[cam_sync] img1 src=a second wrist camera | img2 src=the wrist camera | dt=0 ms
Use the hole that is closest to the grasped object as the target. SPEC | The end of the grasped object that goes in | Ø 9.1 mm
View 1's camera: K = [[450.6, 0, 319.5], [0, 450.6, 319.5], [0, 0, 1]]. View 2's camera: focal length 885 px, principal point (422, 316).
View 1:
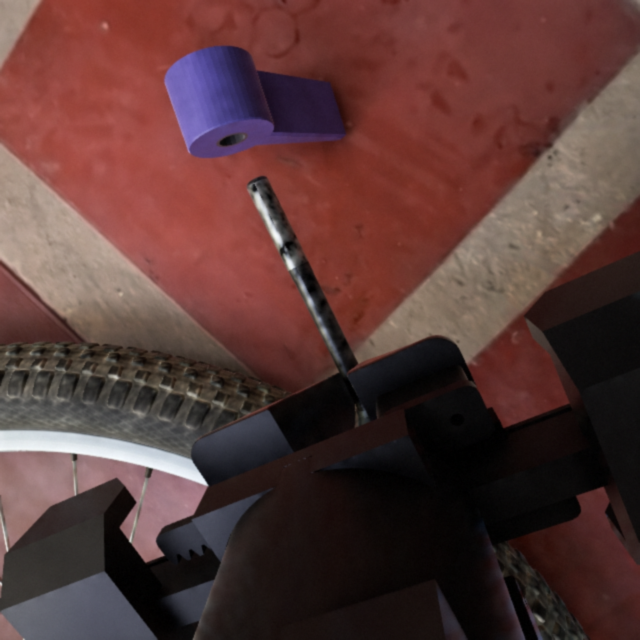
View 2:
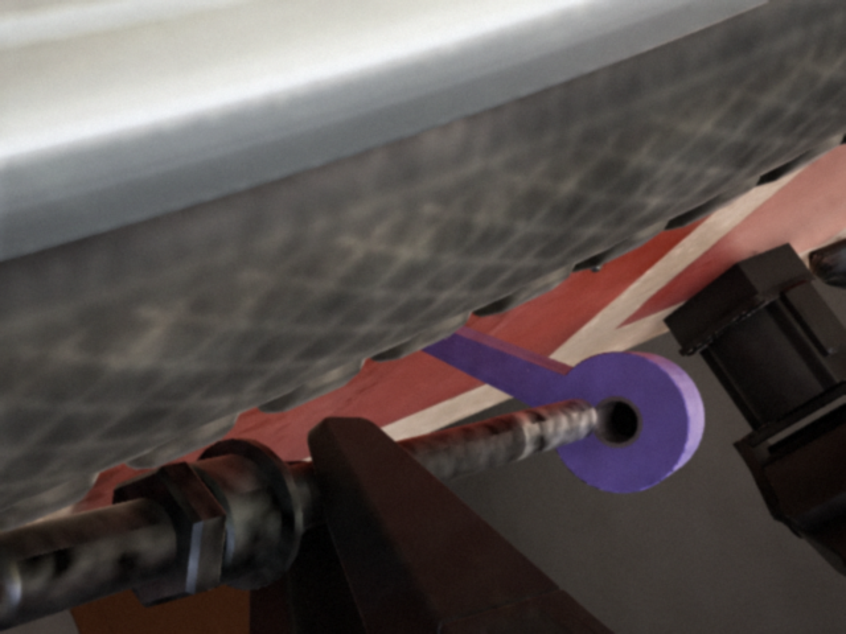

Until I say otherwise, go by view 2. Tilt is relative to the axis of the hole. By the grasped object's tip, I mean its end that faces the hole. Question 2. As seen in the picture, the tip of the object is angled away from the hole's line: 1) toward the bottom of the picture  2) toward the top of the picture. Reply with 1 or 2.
2
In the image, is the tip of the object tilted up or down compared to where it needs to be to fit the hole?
up
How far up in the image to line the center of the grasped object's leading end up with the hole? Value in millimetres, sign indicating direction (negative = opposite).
-1.9
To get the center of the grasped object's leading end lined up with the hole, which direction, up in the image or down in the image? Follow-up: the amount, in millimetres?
Down, 1.9 mm
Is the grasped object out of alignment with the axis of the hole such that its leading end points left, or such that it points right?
Right
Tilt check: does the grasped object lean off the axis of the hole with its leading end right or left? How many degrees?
Right, 8 deg
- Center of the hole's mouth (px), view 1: (232, 139)
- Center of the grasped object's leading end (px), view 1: (255, 180)
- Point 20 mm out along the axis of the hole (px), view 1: (249, 190)
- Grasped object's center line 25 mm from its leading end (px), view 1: (284, 237)
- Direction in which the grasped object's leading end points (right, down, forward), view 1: [-0.44, -0.89, -0.09]
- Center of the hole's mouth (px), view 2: (616, 422)
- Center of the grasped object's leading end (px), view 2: (580, 418)
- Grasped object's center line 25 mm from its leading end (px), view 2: (533, 431)
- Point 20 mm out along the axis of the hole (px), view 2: (596, 428)
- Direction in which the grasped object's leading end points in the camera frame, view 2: [0.54, -0.01, 0.84]
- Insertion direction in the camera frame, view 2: [0.42, 0.04, 0.90]
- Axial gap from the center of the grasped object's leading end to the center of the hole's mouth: 16.3 mm
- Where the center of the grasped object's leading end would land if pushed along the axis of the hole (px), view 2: (598, 413)
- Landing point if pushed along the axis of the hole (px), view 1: (242, 139)
